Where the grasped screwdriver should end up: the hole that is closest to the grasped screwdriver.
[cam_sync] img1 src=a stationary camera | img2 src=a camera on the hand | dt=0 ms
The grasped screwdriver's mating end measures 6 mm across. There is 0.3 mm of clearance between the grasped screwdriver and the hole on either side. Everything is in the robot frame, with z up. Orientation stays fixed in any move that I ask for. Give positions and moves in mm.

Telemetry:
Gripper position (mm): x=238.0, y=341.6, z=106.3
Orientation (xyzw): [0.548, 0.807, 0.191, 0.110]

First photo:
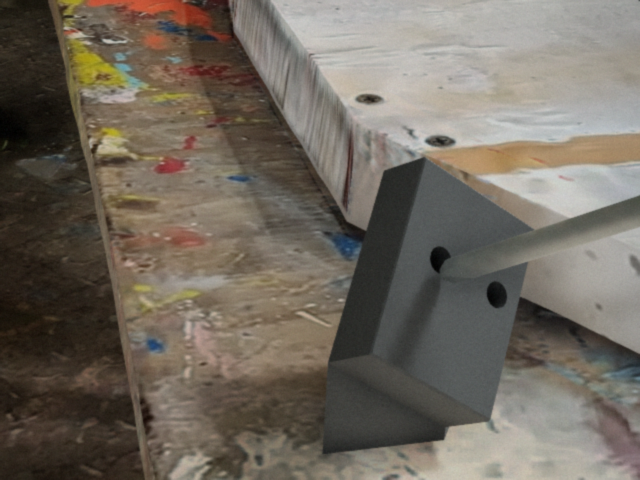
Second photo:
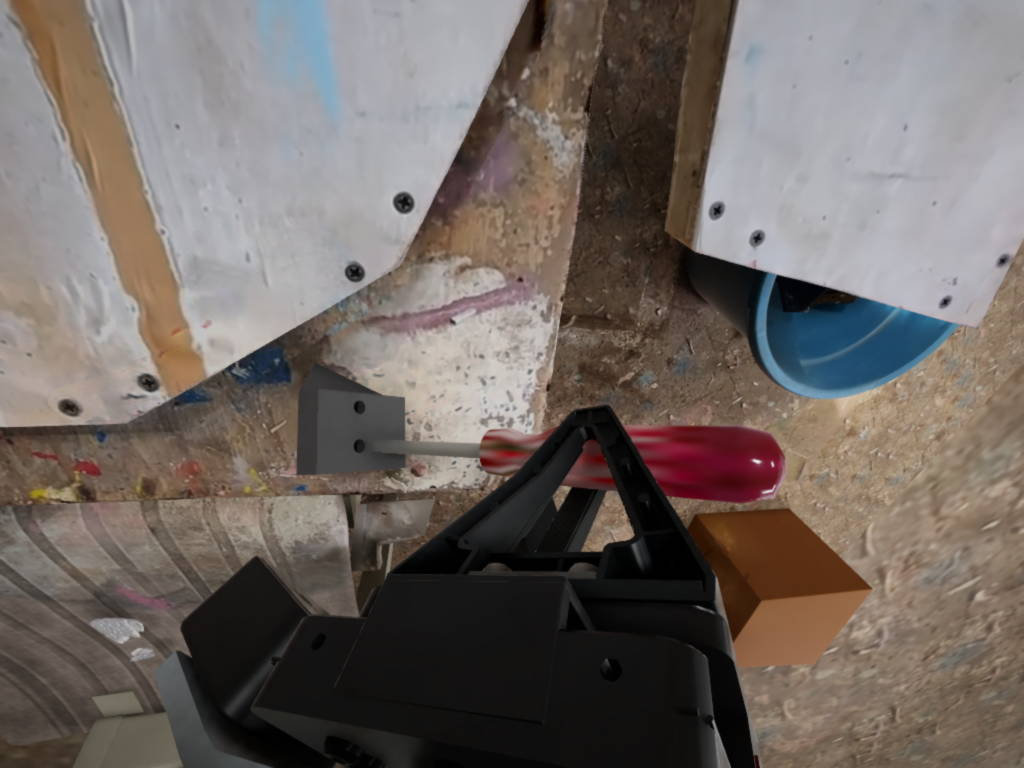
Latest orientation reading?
[0.548, 0.807, 0.191, 0.110]

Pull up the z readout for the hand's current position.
106.3
